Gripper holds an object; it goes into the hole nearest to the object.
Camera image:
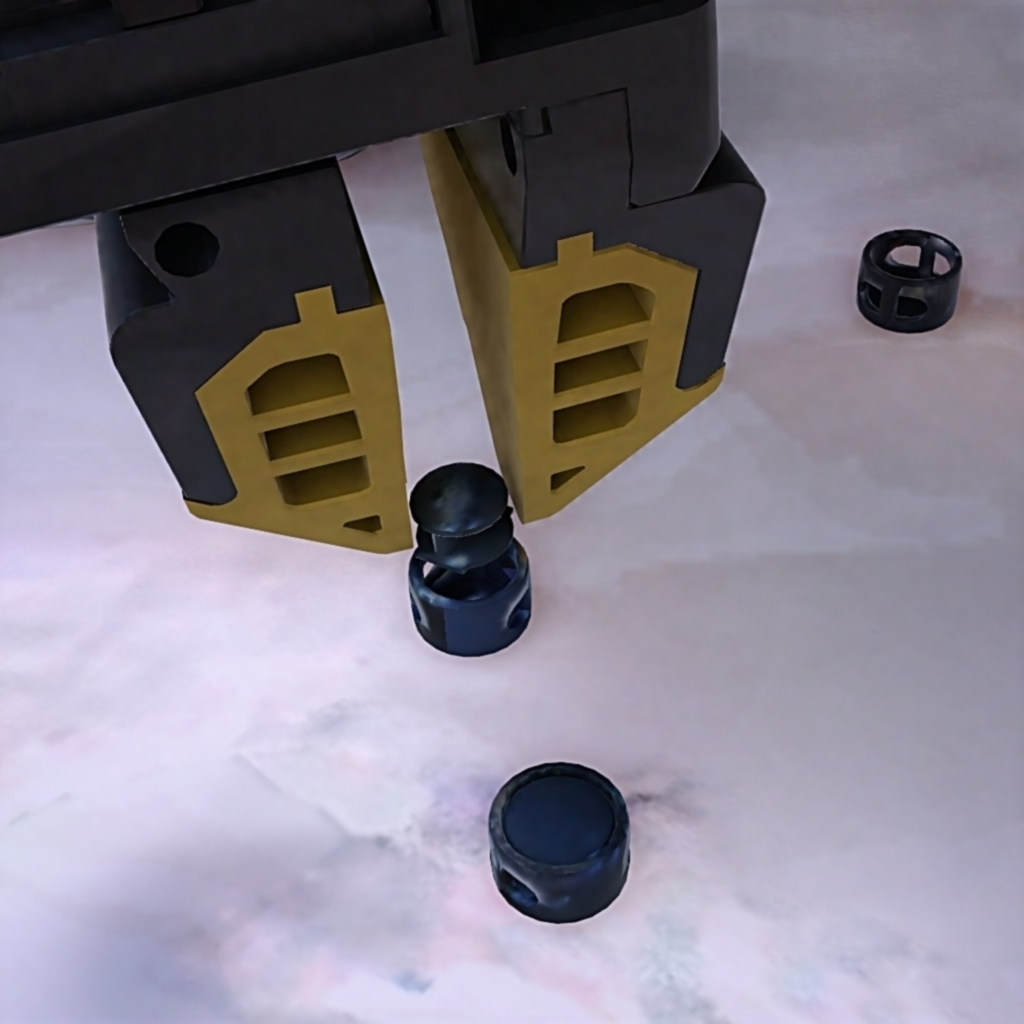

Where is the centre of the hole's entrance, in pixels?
[468, 562]
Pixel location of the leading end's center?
[465, 535]
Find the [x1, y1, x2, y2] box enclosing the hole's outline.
[419, 528, 517, 598]
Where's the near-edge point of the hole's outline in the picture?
[471, 598]
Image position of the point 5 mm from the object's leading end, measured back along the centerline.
[460, 508]
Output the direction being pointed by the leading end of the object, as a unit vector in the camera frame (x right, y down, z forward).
[0.11, 0.72, 0.69]
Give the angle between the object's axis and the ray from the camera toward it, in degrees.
45.9 degrees
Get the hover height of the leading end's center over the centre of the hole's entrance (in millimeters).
2 mm
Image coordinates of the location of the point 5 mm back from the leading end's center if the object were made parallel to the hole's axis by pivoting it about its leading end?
[462, 508]
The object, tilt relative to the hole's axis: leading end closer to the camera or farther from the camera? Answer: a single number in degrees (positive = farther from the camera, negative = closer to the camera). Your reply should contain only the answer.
0.7
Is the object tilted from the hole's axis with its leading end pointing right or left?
Right
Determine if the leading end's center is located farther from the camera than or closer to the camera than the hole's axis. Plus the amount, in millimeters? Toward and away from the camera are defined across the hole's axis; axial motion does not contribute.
Farther, 3 mm
